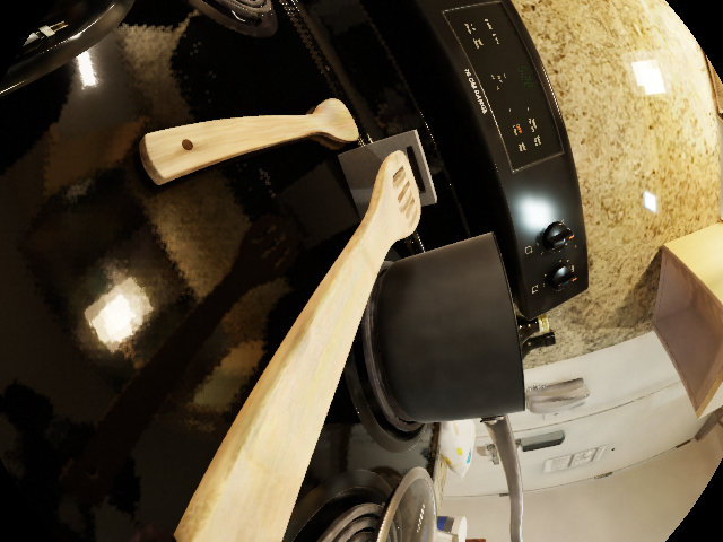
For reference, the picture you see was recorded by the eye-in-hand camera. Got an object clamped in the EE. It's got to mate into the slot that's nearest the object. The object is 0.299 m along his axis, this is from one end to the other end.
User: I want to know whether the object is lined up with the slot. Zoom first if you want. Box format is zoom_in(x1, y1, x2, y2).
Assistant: zoom_in(330, 90, 510, 270)
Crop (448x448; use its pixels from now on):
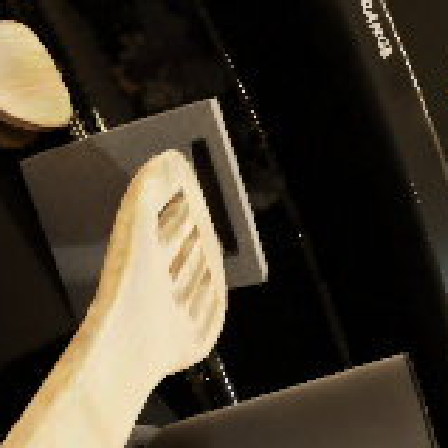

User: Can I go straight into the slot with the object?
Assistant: Not yet. Tilt the object's rear end 4.4 degrees up in the image, pivoting on its leading end. Shift the object 2 mm up in the image. Then slide it straight in.
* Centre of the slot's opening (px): (211, 199)
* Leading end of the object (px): (201, 215)
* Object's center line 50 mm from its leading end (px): (179, 259)
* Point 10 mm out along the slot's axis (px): (208, 204)
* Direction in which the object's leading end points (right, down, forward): [0.28, -0.55, 0.78]

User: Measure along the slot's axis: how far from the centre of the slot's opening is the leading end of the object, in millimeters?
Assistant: Unclear when looking along the axis: probably 15 to 43 mm. A side view would settle it.
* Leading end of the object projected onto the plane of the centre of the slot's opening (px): (207, 205)
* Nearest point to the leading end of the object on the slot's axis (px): (205, 208)
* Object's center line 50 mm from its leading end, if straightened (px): (180, 247)
